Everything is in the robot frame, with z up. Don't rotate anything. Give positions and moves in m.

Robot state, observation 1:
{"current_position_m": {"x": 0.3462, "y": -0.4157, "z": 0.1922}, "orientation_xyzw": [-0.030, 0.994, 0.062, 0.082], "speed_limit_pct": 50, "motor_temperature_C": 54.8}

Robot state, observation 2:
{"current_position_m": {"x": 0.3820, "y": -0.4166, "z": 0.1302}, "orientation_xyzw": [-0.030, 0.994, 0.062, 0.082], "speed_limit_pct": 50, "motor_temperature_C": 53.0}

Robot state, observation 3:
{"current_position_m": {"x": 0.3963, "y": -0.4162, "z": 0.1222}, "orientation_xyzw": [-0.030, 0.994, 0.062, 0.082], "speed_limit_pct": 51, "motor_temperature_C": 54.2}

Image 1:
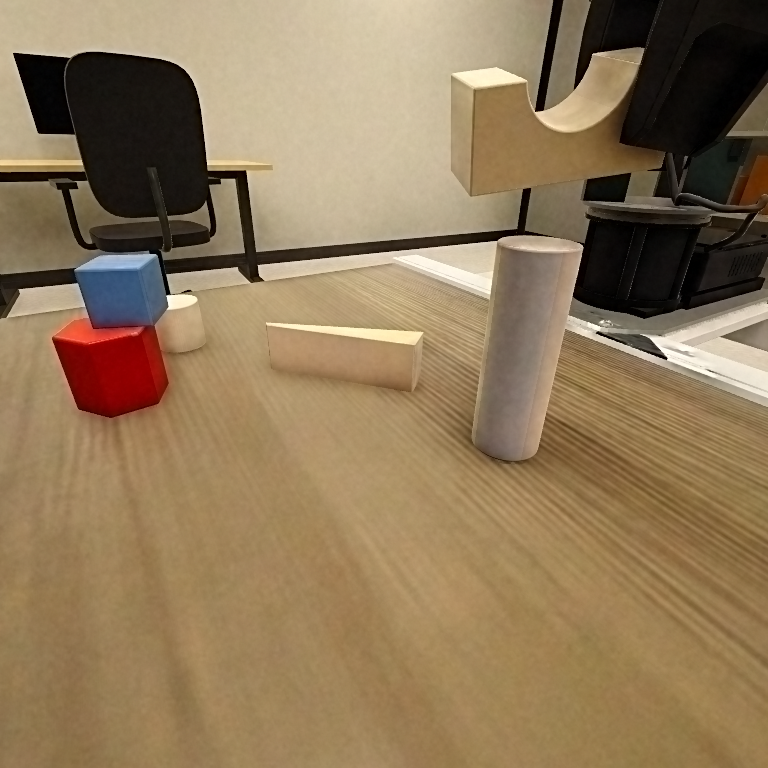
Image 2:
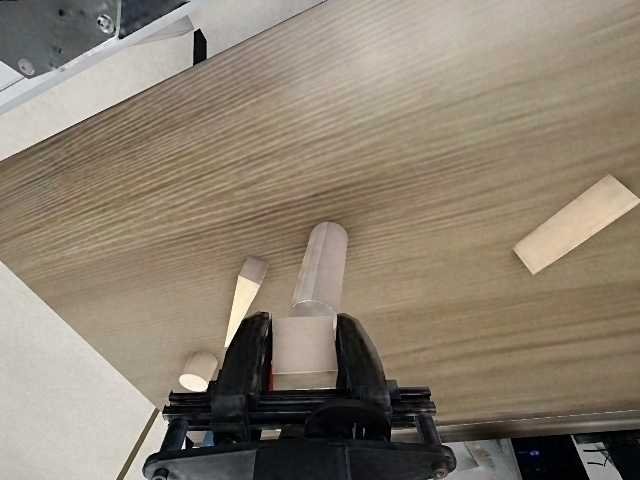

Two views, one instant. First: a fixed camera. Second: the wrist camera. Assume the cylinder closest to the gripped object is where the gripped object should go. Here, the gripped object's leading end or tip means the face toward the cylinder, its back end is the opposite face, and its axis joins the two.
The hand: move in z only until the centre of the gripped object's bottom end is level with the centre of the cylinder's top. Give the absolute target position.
{"x": 0.3963, "y": -0.4162, "z": 0.0989}
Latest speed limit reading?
51%
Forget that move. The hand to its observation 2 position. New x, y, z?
{"x": 0.3820, "y": -0.4166, "z": 0.1302}
